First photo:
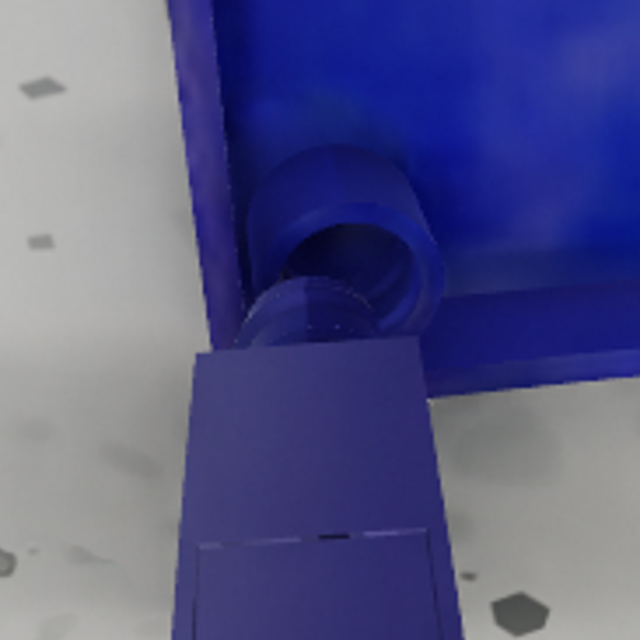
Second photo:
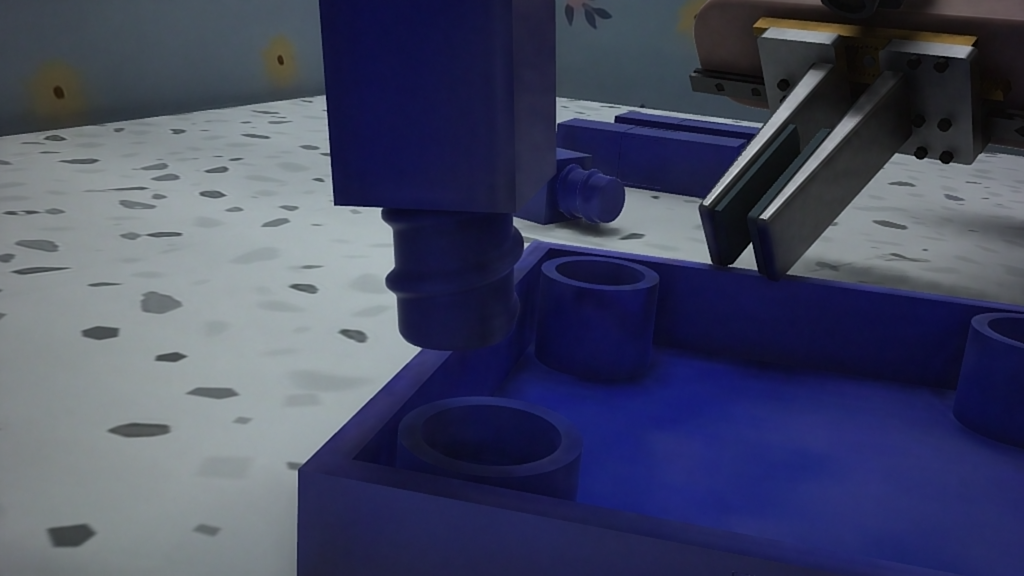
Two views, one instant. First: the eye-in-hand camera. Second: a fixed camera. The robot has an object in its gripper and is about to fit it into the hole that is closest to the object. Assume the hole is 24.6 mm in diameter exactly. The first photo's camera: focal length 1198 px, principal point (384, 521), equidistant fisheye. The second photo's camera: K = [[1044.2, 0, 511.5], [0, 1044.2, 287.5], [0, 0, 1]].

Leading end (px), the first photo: (311, 329)
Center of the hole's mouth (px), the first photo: (349, 287)
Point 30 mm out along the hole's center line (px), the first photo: (375, 384)
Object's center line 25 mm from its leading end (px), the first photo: (314, 428)
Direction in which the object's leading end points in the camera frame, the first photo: [-0.07, -0.68, 0.73]
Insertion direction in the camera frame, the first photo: [-0.15, -0.64, 0.75]
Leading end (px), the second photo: (457, 330)
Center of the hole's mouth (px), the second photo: (491, 433)
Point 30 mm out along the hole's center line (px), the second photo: (502, 270)
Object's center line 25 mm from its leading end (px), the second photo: (452, 191)
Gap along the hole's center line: 16.9 mm
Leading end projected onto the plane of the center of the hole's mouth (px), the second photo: (452, 419)
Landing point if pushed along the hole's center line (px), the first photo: (301, 277)
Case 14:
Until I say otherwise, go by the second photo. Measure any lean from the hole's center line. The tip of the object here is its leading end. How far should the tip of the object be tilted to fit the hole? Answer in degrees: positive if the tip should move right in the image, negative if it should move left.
-5.3°
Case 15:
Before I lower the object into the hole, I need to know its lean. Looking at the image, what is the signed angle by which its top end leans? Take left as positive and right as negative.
5.3°
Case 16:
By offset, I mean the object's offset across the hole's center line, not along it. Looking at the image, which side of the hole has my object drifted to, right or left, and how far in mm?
Left, 7.1 mm
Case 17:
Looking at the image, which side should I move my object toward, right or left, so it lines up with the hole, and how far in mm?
Right, 7.1 mm
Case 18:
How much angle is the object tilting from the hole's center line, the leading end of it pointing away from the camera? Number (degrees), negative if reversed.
1.1
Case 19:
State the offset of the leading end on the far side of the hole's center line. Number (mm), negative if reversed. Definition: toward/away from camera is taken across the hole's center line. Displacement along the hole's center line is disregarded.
5.0
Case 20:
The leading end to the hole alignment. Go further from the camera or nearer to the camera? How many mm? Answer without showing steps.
5.0 mm nearer
